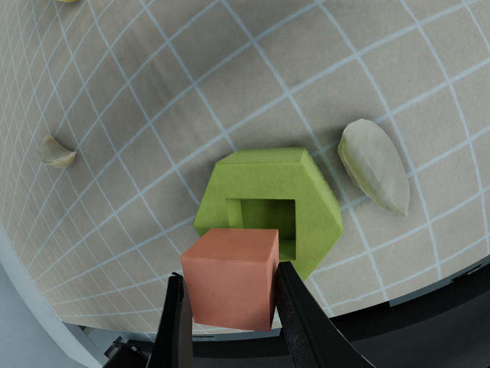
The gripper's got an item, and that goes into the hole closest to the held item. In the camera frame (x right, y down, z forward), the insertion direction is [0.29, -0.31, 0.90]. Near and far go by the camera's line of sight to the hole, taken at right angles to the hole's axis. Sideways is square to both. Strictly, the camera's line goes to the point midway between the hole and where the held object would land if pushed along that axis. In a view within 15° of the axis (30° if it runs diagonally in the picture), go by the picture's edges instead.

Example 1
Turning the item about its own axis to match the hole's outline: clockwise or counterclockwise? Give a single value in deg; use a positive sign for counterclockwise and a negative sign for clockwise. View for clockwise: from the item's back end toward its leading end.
-1

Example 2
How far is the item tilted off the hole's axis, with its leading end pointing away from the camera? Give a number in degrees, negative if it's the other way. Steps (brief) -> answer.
If it were straight, the item would be seen about 40° from end-on
It's seen about 30° from end-on
Its back end leans 40 - 30 = 10° toward the camera, so its leading end points away from the camera
Answer: 10

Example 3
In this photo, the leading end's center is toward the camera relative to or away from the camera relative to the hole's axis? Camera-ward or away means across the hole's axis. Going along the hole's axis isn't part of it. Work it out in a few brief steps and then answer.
Leading end at [245, 259], hole at [261, 230]
Gap along the axis ≈ 8.9 mm
Pushed straight in, it lands at [250, 250]
Its miss has a component of 22.4 px away from the camera
Scale that way ≈ 1.52 px/mm
Offset = 22.4 / 1.52 = 14.7 mm
Answer: Away

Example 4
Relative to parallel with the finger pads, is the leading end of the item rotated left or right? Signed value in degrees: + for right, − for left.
22
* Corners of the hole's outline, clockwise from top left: [225, 198], [295, 198], [296, 260], [233, 256]
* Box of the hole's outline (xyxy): [225, 198, 296, 260]
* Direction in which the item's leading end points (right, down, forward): [0.23, -0.16, 0.96]
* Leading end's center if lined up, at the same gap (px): [257, 239]
